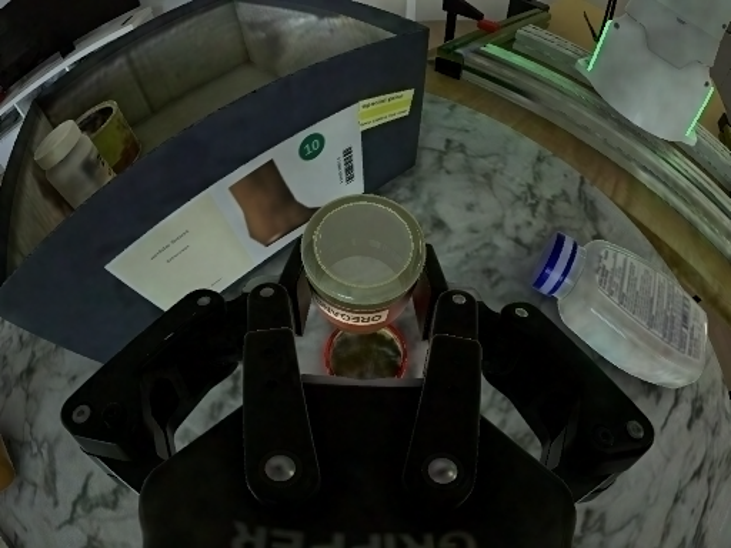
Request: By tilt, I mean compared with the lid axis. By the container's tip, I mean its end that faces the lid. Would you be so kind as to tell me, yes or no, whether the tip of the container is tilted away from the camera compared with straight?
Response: Yes
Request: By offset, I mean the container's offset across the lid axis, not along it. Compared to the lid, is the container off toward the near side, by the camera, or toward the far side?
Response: Toward the far side, 22.9 mm.
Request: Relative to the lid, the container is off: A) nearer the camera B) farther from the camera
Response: B
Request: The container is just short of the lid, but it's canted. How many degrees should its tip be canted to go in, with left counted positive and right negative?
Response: -4°
